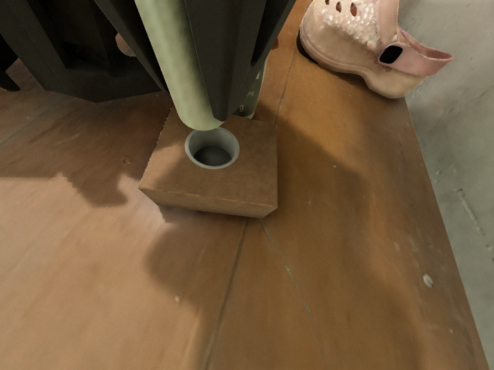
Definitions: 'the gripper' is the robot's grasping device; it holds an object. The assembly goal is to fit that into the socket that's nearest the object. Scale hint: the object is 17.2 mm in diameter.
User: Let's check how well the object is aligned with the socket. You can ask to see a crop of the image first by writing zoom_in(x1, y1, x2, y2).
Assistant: zoom_in(80, 0, 380, 300)
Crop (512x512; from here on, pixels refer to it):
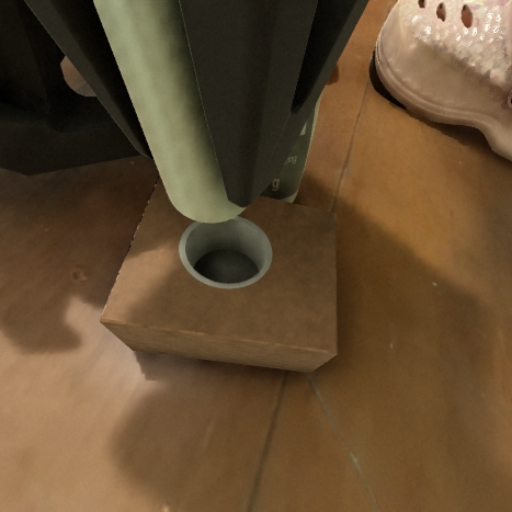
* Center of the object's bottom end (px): (211, 185)
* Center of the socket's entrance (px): (227, 248)
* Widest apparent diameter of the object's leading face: 87 px
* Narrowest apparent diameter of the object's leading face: 75 px
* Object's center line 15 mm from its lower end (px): (191, 113)
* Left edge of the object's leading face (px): (166, 184)
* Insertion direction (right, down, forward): [-0.21, 0.40, 0.89]
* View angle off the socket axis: 38°
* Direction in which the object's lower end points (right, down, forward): [-0.09, 0.20, 0.98]
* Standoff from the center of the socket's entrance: 23.6 mm
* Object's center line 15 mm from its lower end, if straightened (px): (206, 100)
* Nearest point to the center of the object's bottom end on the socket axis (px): (228, 177)
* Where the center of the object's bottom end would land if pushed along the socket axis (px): (215, 255)
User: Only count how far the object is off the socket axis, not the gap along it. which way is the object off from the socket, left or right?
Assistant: left
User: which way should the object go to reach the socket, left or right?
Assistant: right
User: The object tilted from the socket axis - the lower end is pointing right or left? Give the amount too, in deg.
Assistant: Right, 8°
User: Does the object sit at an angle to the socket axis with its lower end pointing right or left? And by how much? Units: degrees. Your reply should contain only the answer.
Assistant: Right, 8°
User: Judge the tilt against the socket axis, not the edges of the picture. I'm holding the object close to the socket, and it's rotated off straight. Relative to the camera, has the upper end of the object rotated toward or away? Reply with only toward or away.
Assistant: toward
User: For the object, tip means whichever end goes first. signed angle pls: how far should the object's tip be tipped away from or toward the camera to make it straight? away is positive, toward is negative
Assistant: -12°
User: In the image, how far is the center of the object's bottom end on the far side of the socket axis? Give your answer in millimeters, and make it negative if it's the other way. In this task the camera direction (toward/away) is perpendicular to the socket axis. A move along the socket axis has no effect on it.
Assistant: -2.6
